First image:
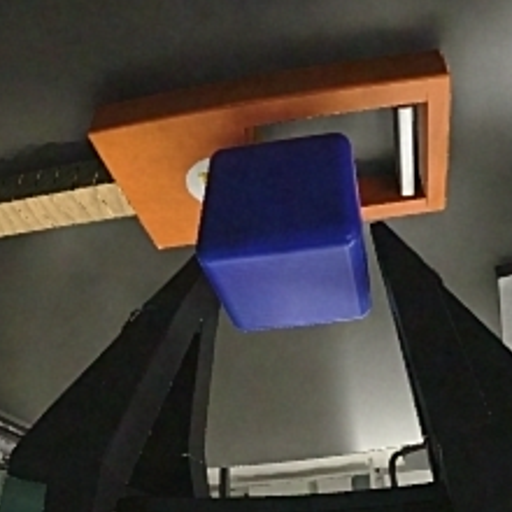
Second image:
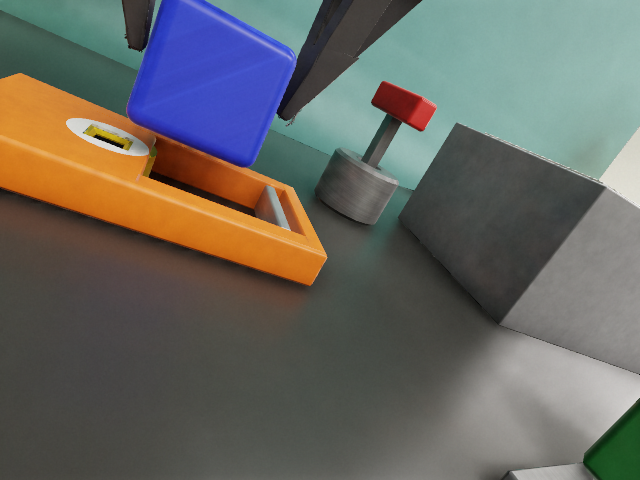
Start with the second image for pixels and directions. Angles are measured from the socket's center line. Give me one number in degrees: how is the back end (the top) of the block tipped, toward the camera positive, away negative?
-4°

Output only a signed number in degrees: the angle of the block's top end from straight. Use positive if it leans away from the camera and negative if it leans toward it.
4

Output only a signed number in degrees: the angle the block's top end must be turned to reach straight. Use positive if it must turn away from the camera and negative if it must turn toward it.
-4

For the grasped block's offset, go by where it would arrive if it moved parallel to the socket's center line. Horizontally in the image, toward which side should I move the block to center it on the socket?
The right.

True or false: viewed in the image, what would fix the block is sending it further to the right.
True

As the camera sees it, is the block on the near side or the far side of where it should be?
the far side
